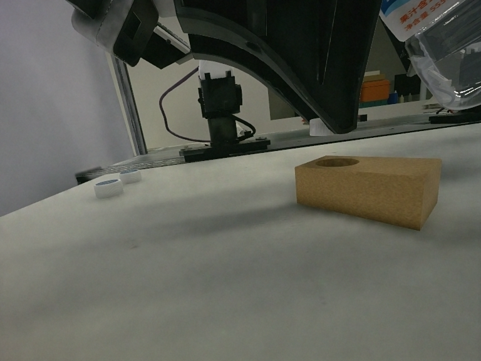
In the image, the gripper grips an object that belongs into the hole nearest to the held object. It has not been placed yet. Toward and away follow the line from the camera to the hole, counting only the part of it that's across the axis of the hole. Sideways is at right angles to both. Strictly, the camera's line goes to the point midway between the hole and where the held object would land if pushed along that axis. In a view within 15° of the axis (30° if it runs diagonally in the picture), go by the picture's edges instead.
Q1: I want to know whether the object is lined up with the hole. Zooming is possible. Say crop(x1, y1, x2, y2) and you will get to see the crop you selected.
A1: crop(270, 70, 370, 170)
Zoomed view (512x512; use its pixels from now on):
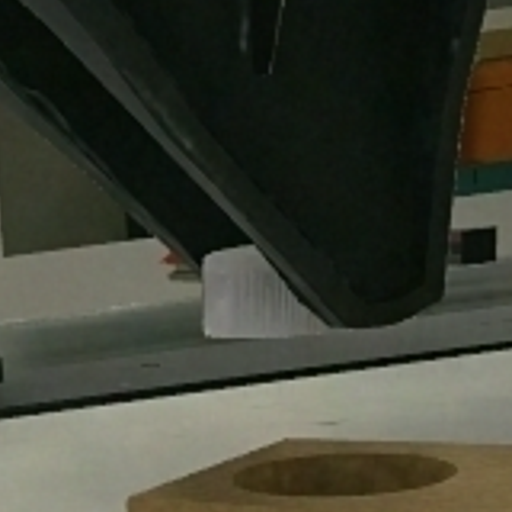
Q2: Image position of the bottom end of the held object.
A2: [306, 324]
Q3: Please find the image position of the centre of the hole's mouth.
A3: [339, 473]
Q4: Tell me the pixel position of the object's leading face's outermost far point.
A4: [307, 314]
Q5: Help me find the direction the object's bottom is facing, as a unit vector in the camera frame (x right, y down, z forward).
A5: [0.13, 0.95, 0.27]
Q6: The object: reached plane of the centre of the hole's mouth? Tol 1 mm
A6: no
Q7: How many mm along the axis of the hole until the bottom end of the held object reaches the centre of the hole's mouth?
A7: 20.1 mm
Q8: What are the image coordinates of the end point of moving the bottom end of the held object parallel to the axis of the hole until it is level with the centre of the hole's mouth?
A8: [309, 461]
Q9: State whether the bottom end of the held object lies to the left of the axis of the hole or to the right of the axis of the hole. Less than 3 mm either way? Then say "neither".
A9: left
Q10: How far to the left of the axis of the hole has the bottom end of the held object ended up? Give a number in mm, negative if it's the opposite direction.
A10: +4.0
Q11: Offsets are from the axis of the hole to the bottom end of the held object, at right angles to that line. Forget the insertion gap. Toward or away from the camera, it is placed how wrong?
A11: Too far away from the camera
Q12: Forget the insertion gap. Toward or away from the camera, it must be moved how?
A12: Toward the camera
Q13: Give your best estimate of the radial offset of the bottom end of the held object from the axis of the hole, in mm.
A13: 10.1
